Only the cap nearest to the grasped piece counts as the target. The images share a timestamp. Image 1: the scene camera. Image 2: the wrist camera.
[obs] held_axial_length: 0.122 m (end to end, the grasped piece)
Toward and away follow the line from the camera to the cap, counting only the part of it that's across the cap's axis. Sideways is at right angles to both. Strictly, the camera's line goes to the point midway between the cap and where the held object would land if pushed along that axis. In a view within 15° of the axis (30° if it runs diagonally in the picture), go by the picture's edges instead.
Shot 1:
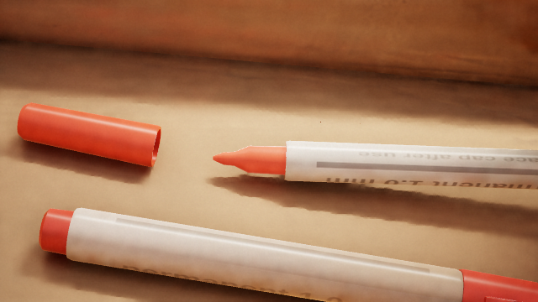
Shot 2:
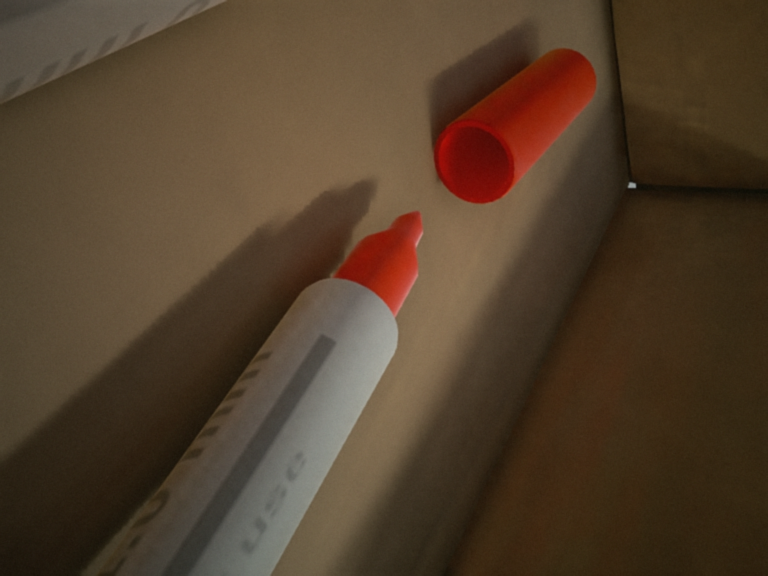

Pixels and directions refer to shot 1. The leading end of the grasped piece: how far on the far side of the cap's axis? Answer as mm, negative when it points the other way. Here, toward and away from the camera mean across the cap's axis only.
0.4
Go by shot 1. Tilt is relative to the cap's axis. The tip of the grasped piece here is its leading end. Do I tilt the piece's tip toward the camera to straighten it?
No.
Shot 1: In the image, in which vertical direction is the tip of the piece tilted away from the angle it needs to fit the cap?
Down
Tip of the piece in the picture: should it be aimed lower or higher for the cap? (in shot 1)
higher
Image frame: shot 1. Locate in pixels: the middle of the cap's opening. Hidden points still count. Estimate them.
[156, 146]
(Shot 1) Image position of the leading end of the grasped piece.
[212, 158]
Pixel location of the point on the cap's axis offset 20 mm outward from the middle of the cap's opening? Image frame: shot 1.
[227, 160]
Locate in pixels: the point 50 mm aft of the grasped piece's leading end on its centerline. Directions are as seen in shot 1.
[391, 164]
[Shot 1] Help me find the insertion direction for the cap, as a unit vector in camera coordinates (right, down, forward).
[-0.98, -0.20, 0.01]
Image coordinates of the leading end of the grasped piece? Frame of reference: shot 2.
[417, 214]
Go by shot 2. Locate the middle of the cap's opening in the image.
[473, 163]
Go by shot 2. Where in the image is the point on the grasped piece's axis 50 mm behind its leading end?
[197, 557]
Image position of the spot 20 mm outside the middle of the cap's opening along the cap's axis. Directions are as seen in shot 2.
[403, 226]
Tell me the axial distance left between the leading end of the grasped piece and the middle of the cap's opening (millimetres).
16.0 mm
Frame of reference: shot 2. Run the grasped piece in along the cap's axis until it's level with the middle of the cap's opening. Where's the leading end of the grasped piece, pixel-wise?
[471, 164]
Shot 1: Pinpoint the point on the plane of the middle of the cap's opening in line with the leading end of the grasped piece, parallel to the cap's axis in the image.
[156, 146]
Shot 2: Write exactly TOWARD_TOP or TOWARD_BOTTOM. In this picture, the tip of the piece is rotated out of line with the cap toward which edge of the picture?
TOWARD_TOP
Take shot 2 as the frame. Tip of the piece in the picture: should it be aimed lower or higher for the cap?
lower
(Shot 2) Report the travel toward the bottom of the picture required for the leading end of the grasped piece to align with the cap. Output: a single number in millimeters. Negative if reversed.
0.0
